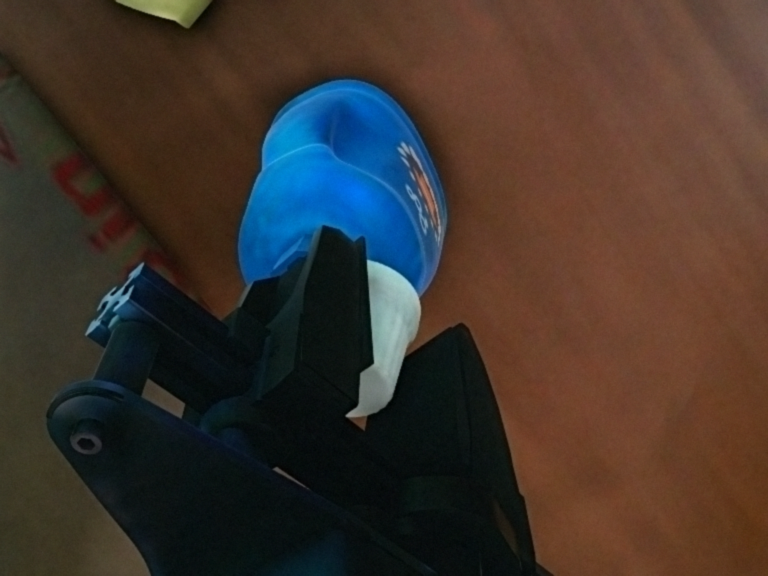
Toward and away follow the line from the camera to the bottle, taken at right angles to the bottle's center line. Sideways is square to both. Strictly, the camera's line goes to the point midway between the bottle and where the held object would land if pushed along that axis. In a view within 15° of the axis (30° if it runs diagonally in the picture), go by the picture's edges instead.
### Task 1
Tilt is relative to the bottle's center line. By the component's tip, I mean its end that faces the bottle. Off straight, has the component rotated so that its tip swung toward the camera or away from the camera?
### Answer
Toward the camera
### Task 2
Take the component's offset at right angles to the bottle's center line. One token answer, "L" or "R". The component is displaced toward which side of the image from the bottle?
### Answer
R
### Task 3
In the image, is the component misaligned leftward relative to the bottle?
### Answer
No
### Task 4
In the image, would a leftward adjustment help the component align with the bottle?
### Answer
Yes
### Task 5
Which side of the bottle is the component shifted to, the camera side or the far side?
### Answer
The camera side, 4.6 mm.
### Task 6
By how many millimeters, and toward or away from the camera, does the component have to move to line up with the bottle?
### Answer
4.6 mm away from the camera.
